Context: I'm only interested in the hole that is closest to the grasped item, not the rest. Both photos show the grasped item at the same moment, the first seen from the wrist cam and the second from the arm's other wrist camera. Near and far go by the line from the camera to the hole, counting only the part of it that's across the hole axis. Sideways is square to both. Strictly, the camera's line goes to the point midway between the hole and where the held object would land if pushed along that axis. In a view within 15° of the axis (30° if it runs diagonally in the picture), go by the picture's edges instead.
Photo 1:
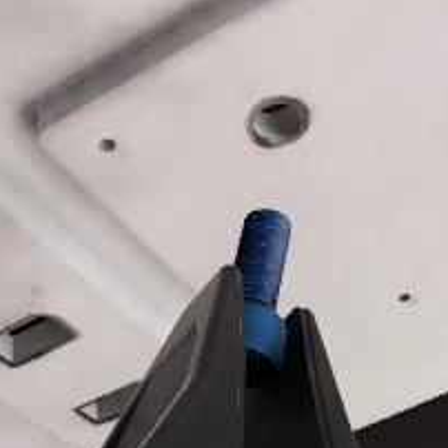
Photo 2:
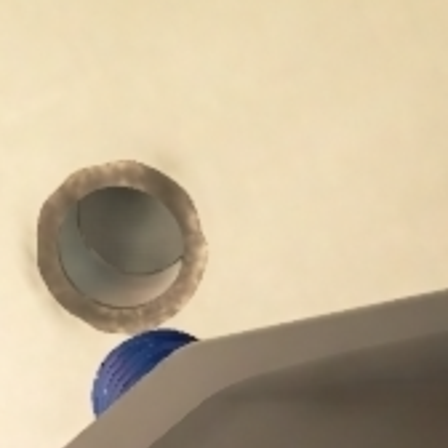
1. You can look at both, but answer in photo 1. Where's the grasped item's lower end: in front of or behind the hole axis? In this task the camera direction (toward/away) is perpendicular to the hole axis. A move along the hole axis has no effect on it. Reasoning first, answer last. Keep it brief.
Photo 1: leading end at [268, 224], hole at [277, 122]
Photo 2: leading end at [156, 390], hole at [120, 248]
Let g be the gap along the axis, d the offset away from photo 1's camera, and s the offset to the right in photo 1
s ≈ -5.8 mm
In photo 1 it looks 15.9 mm out along the axis: 0.65 g + 0.76 d + 0.02 s = 15.9
In photo 2 it looks 6.5 mm out along the axis: 0.31 g - 0.81 d + 0.49 s = 6.5
Solving: g = 26.3 mm, d = -1.5 mm
Final answer: In front

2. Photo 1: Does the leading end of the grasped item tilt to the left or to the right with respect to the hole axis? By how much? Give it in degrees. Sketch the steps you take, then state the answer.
Leading end at [268, 224]
10 mm back along its center line: [257, 271]
If it were straight, that would be at [277, 269]
The difference has a component of 20.2 px to the left
At about 6.31 px/mm, that's 20.2 / 6.31 = 3.2 mm
Its tail end leans asin(3.2 / 10) = 19° that way, so its leading end points to the right
Final answer: 19 degrees right
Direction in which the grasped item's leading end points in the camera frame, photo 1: [0.18, -0.75, 0.63]
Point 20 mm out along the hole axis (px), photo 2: [75, 335]
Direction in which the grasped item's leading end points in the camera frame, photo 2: [-0.12, -0.29, 0.95]
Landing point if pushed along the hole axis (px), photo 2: [201, 264]
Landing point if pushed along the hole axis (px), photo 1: [246, 123]
